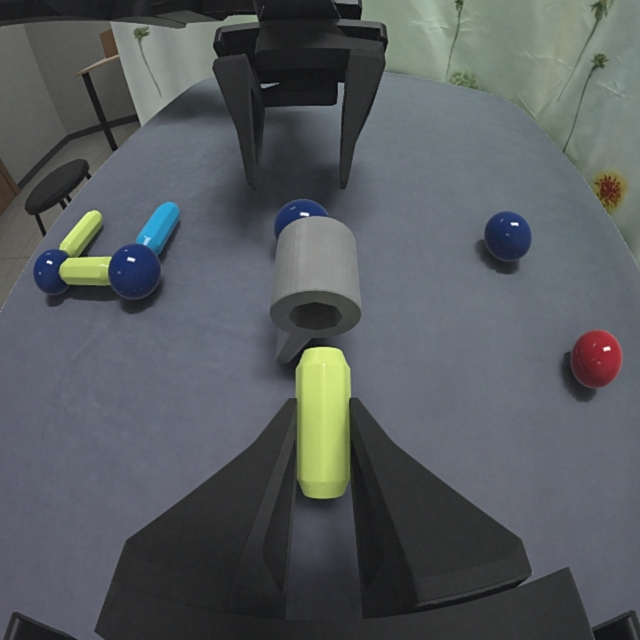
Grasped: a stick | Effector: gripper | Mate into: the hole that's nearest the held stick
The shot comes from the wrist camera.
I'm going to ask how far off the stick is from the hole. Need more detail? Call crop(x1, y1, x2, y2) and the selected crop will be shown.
crop(180, 280, 470, 570)
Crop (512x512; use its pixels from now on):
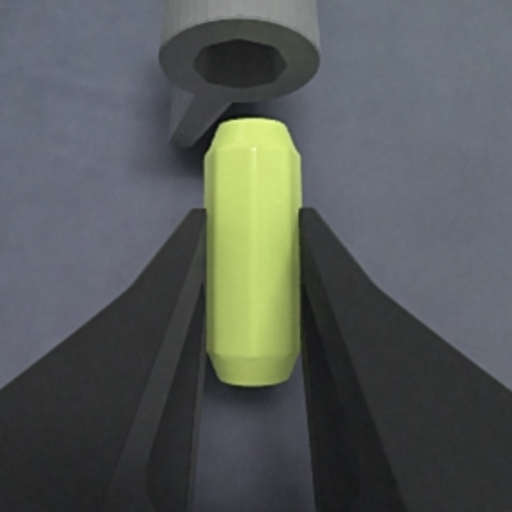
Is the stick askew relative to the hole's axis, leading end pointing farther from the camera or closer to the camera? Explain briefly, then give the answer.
If it were straight, the stick would be seen about 65° from end-on
It's seen about 77° from end-on
Its tail end leans 77 - 65 = 12° farther from the camera, so its leading end points closer to the camera
Final answer: Closer
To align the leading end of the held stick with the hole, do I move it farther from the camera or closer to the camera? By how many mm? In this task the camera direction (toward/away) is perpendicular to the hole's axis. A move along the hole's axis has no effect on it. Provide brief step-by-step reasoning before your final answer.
Leading end at (252,125), hole at (239,65)
Gap along the axis ≈ 12.1 mm
Pushed straight in, it lands at (252,74)
Its miss has a component of 9.1 px farther from the camera
Scale that way ≈ 2.41 px/mm
Offset = 9.1 / 2.41 = 3.8 mm
Final answer: Closer, 3.8 mm
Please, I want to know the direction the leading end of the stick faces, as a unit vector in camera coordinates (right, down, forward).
[-0.01, -0.95, 0.32]
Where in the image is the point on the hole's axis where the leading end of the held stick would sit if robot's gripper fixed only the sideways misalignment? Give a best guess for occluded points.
(239,117)
